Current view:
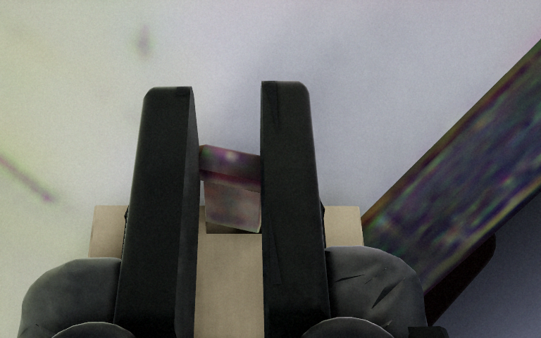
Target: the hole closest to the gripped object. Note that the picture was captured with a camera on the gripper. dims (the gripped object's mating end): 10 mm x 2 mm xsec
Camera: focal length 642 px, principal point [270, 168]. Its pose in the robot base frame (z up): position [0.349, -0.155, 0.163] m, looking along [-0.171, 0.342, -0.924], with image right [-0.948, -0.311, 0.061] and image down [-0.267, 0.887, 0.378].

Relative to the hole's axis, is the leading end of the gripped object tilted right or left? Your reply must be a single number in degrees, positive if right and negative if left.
1
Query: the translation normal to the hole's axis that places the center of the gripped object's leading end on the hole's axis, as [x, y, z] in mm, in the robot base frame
[-0.6, -0.3, -0.1]
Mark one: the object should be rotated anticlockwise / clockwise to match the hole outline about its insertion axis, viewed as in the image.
anticlockwise
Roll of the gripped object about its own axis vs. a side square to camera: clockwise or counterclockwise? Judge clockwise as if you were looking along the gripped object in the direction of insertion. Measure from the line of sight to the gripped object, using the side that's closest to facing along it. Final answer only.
clockwise
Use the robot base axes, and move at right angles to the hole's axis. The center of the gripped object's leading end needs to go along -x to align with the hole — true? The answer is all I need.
yes
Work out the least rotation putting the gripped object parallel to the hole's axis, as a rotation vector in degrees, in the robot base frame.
[-2, -1, -1]
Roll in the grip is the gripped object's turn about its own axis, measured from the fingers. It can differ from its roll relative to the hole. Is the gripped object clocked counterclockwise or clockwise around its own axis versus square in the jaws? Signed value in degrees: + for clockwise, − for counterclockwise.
14
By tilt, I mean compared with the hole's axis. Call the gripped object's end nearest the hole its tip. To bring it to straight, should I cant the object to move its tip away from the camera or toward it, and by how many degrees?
Tip away from the camera, 2°
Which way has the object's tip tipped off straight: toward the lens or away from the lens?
Toward the lens, by 2°.
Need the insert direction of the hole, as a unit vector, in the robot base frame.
[-0.23, 0.79, -0.57]
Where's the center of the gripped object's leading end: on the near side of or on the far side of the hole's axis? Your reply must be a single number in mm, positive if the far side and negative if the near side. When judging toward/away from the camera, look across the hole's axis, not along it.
-0.2
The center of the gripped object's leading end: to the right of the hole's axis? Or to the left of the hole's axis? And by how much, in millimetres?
0.7 mm left
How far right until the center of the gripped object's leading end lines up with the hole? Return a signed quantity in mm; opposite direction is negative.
0.7
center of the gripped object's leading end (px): [233, 223]
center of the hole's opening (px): [236, 225]
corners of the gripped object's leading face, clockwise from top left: [208, 213], [260, 224], [258, 234], [205, 222]
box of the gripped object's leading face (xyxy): [205, 213, 260, 234]
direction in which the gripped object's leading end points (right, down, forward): [-0.05, 0.58, 0.81]
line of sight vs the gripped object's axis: 31°
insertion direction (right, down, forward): [-0.06, 0.55, 0.83]
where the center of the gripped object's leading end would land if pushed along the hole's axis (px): [232, 226]
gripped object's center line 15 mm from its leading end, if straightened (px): [234, 180]
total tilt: 2°
